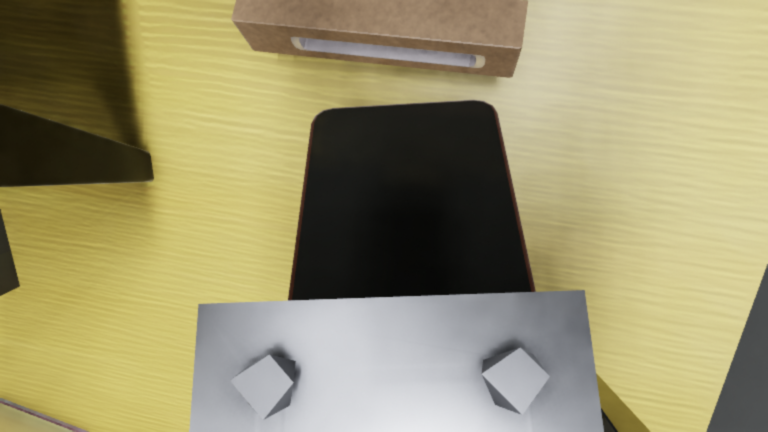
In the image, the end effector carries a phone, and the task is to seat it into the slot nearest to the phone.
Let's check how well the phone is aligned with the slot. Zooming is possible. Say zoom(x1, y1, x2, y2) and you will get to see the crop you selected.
zoom(190, 0, 600, 410)
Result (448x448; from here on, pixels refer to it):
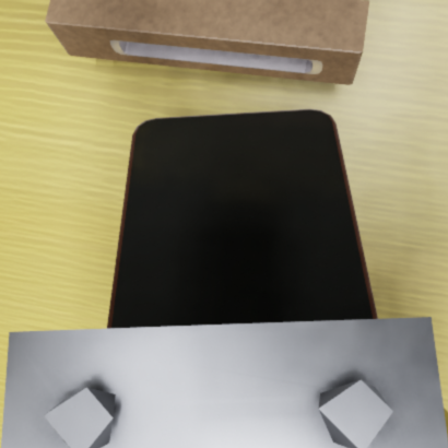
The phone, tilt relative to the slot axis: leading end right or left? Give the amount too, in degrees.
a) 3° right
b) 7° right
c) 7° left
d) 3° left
c
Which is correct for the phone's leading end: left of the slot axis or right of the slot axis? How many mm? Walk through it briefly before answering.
Leading end at (232, 119), slot at (214, 57)
Gap along the axis ≈ 23.8 mm
Pushed straight in, it lands at (243, 61)
Its miss has a component of 29.3 px right
Scale that way ≈ 2.62 px/mm
Offset = 29.3 / 2.62 = 11.2 mm
Answer: 11.2 mm right
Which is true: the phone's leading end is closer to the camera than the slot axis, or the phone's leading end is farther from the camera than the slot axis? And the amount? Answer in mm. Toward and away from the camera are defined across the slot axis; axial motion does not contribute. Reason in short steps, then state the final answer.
Leading end at (232, 119), slot at (214, 57)
Gap along the axis ≈ 23.8 mm
Pushed straight in, it lands at (243, 61)
Its miss has a component of 1.3 px closer to the camera
Scale that way ≈ 1.34 px/mm
Offset = 1.3 / 1.34 = 1.0 mm
Answer: 1.0 mm closer
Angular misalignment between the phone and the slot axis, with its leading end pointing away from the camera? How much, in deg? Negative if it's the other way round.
27
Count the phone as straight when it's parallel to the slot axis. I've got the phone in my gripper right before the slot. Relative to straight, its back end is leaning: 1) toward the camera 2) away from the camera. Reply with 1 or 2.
1
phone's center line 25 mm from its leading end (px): (234, 168)
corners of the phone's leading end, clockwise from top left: (144, 116), (322, 106), (320, 122), (147, 132)
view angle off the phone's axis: 41°
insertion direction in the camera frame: [0.17, -0.97, 0.17]
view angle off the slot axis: 61°
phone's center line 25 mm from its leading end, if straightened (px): (221, 183)
